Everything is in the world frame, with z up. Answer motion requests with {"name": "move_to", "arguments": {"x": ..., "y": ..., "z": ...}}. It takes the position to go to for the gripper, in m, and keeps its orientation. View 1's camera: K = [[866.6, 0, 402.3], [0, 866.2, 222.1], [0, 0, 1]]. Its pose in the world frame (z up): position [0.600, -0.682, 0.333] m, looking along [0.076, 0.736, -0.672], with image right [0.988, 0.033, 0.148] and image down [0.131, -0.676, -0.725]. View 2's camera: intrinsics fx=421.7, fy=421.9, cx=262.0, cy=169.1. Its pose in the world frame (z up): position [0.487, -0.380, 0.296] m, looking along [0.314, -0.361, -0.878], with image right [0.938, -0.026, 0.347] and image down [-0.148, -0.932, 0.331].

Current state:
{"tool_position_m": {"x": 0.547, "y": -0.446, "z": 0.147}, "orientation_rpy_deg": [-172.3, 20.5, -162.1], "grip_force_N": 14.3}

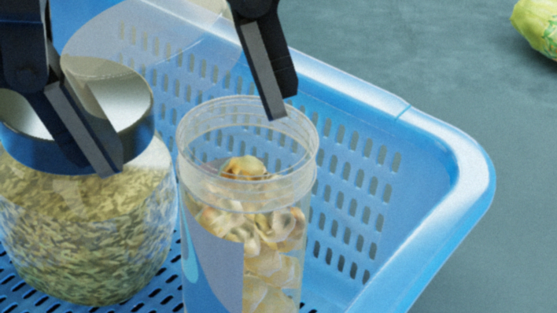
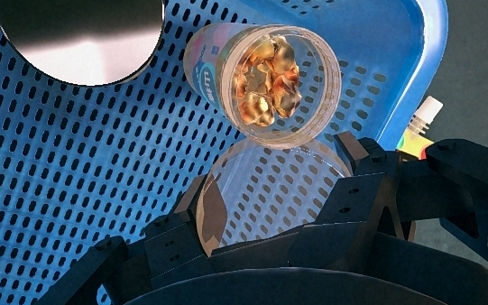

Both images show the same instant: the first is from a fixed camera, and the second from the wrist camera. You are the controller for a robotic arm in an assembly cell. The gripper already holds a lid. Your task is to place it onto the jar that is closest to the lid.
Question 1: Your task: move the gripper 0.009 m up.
{"name": "move_to", "arguments": {"x": 0.547, "y": -0.446, "z": 0.156}}

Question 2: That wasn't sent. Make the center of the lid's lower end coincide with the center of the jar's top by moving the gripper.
{"name": "move_to", "arguments": {"x": 0.571, "y": -0.415, "z": 0.100}}

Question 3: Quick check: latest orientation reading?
[-172.3, 20.5, -162.1]
